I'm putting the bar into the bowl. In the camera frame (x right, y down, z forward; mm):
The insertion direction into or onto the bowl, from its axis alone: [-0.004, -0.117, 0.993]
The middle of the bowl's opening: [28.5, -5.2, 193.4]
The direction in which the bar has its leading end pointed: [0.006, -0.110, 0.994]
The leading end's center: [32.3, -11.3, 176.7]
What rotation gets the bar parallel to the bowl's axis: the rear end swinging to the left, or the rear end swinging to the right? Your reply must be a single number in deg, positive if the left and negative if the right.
-0.5

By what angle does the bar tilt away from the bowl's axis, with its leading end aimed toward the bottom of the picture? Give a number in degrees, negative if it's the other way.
0.4

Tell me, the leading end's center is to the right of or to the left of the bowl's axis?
right

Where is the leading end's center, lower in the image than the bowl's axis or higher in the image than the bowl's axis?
higher
